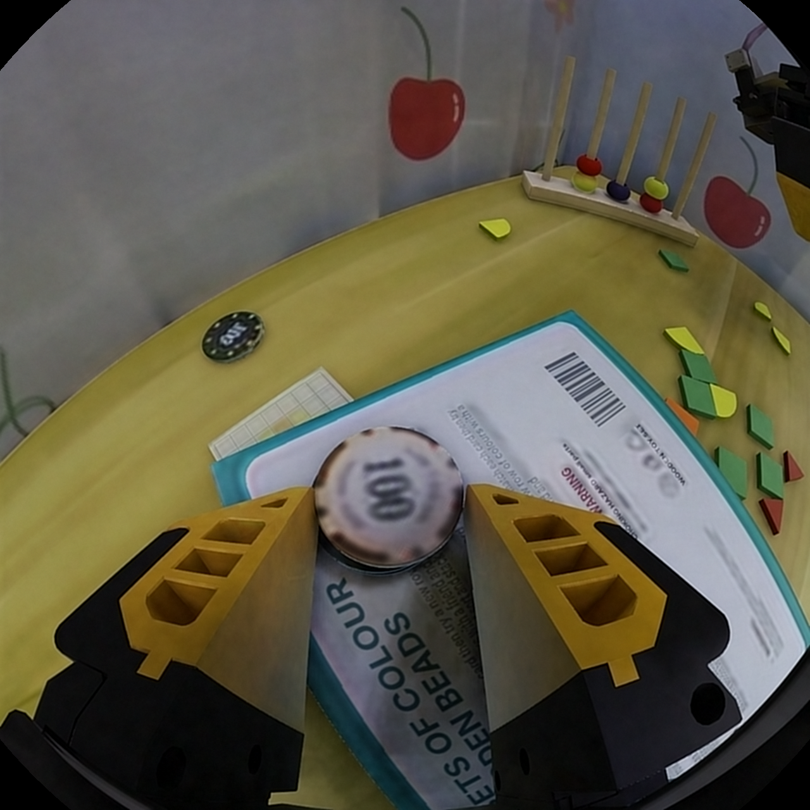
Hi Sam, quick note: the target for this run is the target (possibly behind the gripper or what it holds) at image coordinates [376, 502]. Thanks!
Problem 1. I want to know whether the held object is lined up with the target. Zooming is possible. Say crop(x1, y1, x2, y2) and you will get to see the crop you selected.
crop(240, 360, 550, 670)
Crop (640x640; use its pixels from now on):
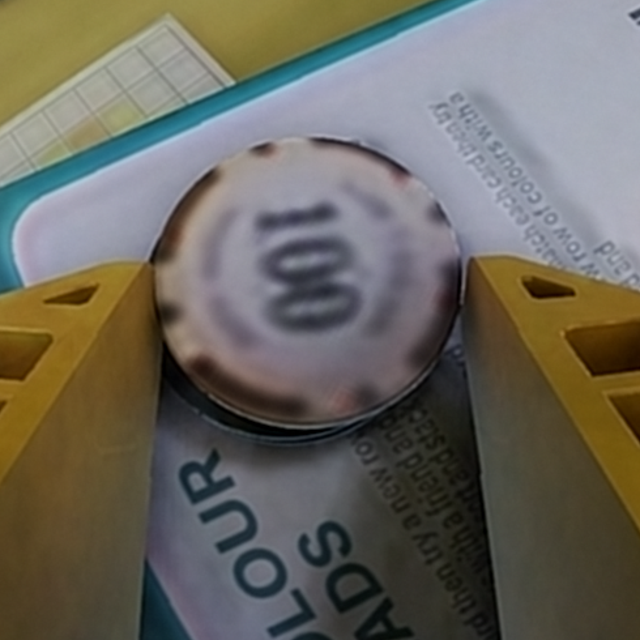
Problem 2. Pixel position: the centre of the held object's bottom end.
(306, 278)
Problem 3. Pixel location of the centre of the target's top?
(282, 293)
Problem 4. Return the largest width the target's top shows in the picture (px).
289 px
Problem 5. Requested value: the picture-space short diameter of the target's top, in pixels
270 px
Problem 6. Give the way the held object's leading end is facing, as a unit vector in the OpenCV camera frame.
[0.01, 0.56, 0.83]
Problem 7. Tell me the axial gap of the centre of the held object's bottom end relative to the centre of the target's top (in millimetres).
5.0 mm
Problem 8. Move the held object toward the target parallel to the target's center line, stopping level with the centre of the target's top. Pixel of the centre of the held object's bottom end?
(308, 290)
